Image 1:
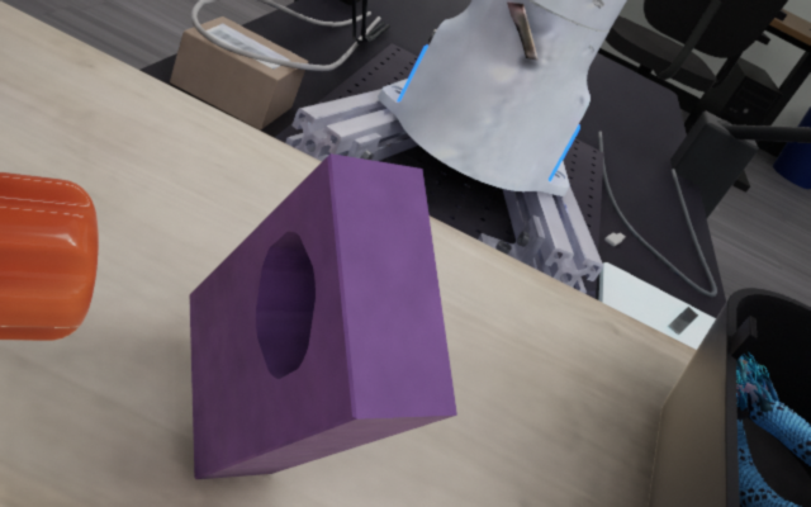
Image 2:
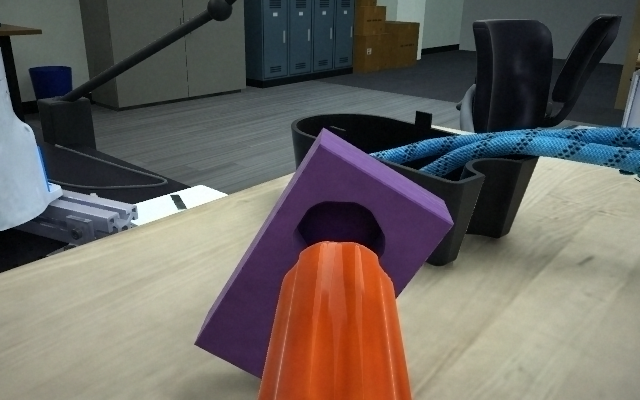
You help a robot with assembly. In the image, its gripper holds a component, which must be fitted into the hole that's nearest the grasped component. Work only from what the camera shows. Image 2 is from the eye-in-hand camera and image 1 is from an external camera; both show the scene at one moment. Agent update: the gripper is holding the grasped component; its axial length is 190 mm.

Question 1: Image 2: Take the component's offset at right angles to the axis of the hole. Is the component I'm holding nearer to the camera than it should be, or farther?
It's nearer than it should be.

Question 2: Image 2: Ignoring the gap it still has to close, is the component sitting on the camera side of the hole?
Yes
